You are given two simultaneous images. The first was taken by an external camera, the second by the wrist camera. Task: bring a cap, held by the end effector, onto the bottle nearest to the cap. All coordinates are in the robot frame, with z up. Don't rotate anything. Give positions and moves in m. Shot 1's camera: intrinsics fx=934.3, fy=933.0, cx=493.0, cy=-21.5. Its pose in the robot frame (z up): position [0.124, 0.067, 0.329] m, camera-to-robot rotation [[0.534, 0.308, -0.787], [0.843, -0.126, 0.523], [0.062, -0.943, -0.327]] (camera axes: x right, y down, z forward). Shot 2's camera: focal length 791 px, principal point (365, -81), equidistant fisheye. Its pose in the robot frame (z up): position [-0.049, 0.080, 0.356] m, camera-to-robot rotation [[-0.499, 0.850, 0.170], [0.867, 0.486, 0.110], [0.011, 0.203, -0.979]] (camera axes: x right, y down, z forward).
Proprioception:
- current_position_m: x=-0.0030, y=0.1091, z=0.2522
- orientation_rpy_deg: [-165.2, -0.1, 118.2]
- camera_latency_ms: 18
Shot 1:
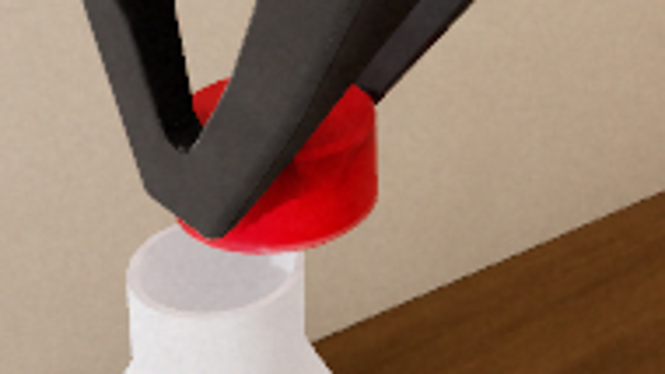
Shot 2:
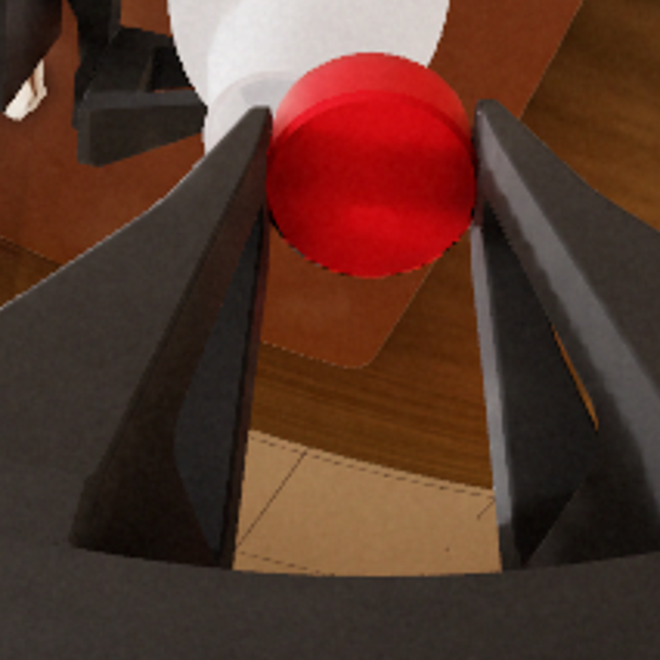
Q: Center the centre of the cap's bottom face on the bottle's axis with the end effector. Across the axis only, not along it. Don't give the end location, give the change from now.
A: x=0.0080, y=-0.0120, z=0.0000
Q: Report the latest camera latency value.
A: 18 ms
